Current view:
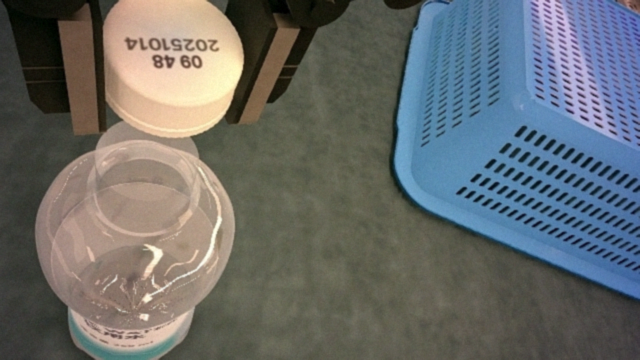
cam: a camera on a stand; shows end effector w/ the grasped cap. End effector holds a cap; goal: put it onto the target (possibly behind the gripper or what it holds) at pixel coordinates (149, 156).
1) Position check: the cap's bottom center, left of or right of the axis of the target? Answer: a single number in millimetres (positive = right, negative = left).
2.5
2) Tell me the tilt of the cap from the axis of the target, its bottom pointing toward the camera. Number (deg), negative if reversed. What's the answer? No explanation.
-9
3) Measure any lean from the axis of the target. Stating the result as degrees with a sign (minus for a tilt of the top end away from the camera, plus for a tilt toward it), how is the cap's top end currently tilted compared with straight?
+9°
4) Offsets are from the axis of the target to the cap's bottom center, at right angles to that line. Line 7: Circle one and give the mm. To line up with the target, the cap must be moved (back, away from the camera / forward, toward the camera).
Forward, toward the camera, 11.2 mm
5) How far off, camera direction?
11.2 mm too far from the camera.
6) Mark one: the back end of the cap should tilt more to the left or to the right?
left
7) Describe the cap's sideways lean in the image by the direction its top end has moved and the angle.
Right, 3°
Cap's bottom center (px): (168, 79)
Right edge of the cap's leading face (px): (232, 91)
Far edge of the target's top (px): (153, 117)
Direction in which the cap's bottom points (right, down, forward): [-0.40, 0.33, 0.85]
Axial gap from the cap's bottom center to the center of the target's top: 17.7 mm
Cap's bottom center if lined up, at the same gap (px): (153, 115)
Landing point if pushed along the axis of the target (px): (163, 122)
